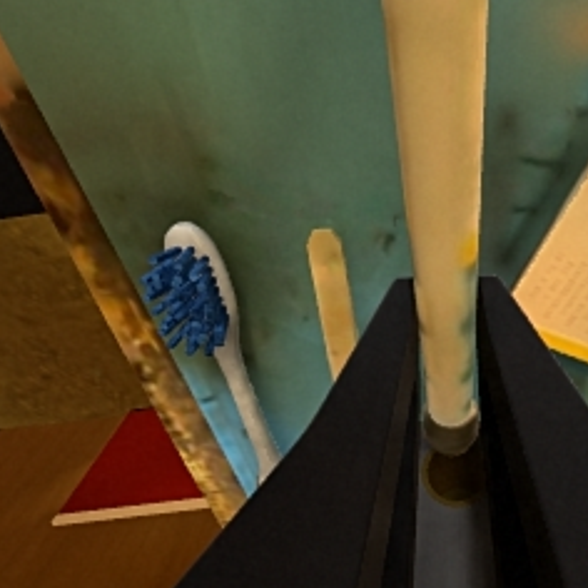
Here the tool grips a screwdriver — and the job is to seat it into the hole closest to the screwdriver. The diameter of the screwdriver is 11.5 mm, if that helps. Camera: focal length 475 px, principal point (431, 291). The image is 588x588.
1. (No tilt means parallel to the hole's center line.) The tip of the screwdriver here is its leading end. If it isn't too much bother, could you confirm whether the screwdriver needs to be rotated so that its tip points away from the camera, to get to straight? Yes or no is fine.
No

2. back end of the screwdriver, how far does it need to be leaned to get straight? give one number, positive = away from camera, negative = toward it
+5°

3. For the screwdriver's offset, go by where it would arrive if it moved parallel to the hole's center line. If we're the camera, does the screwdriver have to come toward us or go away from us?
toward us

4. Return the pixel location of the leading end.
(451, 435)

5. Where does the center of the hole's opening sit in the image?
(456, 471)

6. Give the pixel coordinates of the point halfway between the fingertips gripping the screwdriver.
(446, 302)

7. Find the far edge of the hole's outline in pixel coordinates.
(454, 443)

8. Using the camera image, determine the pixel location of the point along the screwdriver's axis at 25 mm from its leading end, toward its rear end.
(448, 375)

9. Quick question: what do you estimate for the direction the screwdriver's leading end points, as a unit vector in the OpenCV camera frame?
[0.05, 0.64, 0.76]

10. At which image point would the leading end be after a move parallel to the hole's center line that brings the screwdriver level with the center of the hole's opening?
(451, 443)

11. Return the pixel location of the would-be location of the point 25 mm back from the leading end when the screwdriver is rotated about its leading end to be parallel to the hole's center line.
(445, 365)
